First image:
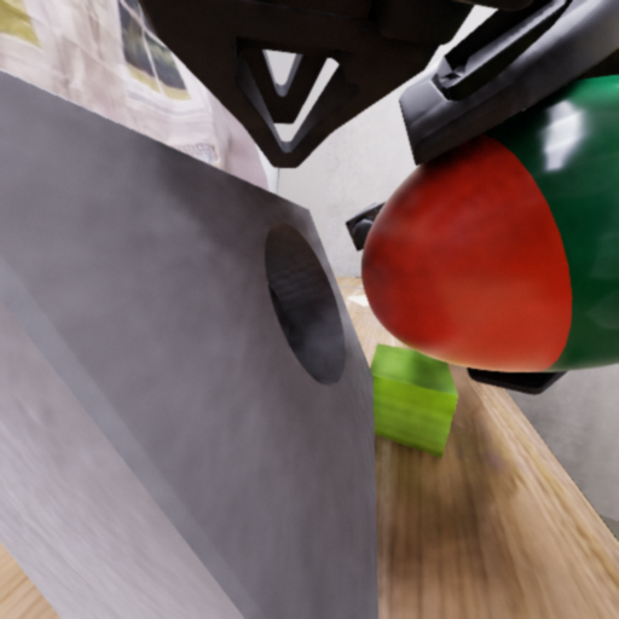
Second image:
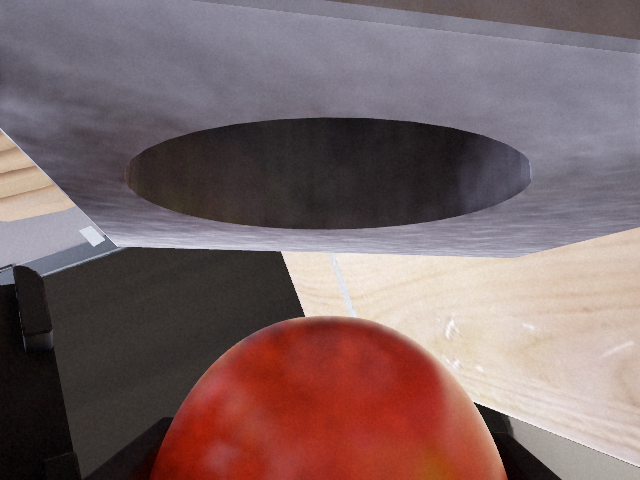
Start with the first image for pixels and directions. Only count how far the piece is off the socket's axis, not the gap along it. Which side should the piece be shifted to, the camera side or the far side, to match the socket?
The far side, 8 mm.
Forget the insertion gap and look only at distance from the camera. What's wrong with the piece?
Too close to the camera.
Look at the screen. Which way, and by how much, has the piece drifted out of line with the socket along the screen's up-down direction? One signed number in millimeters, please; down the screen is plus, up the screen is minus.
+4 mm
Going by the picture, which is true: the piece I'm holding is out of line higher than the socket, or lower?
lower
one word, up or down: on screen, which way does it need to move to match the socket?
up
